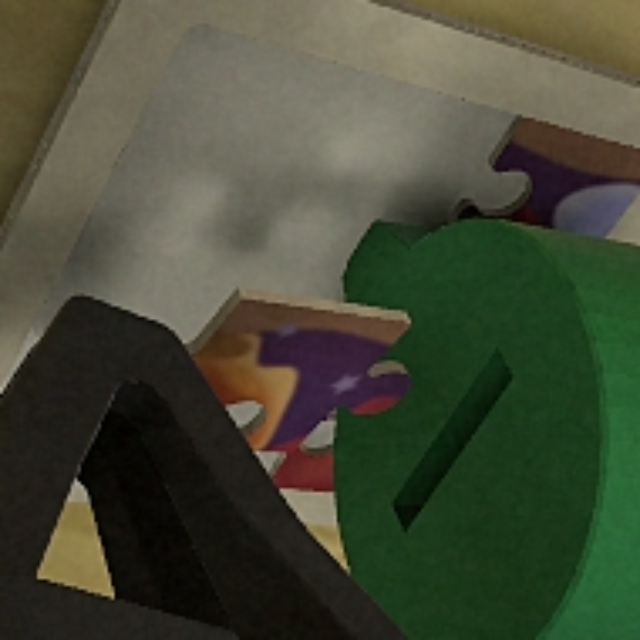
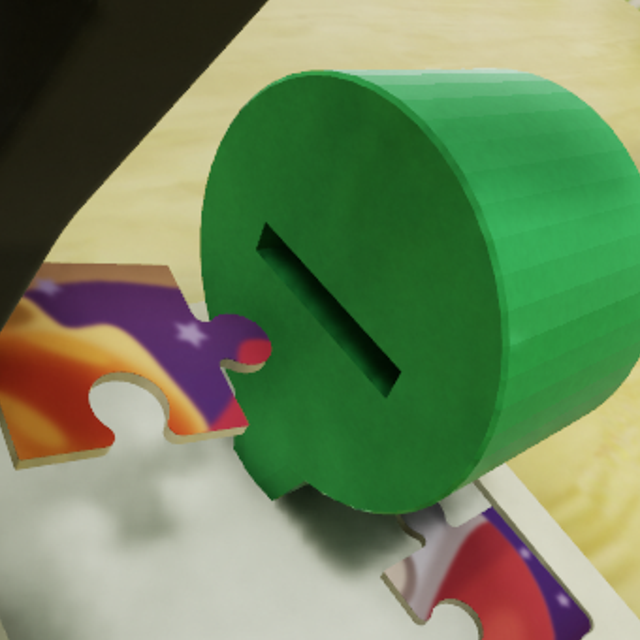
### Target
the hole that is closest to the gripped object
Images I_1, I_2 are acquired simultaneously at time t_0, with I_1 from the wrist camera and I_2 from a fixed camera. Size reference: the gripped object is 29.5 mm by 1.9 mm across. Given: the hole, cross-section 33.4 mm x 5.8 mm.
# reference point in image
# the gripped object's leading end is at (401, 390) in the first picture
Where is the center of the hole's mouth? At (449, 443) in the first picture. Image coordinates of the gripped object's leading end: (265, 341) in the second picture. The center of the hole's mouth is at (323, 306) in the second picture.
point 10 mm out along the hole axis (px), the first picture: (391, 438)
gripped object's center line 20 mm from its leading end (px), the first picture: (296, 380)
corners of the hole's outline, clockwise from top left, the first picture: (497, 347), (513, 377), (404, 533), (391, 503)
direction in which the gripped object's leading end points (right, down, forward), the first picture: [0.75, 0.14, 0.64]
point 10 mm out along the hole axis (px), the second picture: (269, 321)
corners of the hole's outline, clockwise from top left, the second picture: (265, 221), (401, 371), (386, 399), (255, 250)
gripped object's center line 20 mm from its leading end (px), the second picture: (141, 348)
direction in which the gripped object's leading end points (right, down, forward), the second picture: [0.72, -0.06, 0.69]
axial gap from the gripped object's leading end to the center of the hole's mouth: 6.6 mm
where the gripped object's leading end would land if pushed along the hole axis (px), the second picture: (299, 331)
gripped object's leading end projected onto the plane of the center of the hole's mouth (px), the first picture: (438, 394)

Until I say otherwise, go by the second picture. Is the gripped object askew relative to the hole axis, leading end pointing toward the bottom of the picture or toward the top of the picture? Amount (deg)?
down, 11°

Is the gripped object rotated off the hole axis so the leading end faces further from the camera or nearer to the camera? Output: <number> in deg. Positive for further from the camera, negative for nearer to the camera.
2

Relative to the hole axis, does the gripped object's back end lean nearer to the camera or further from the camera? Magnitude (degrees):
nearer, 2°

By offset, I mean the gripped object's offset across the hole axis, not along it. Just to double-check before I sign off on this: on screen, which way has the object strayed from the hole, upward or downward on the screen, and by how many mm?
Downward, 2.5 mm

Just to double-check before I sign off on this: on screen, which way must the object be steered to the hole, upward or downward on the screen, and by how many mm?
Upward, 2.5 mm

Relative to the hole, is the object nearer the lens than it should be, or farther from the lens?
Farther

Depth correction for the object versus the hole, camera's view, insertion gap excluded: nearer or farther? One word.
nearer

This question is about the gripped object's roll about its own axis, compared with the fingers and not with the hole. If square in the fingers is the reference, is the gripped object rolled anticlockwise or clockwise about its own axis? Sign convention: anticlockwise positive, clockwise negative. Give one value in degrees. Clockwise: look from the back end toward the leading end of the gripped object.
0

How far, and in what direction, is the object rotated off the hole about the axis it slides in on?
5 degrees clockwise

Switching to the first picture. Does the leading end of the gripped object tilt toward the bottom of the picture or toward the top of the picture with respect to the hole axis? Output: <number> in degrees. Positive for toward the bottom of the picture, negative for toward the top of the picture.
0

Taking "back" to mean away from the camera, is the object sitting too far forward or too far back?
too far back

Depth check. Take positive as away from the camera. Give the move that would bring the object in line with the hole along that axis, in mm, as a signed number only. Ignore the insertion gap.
-3.6
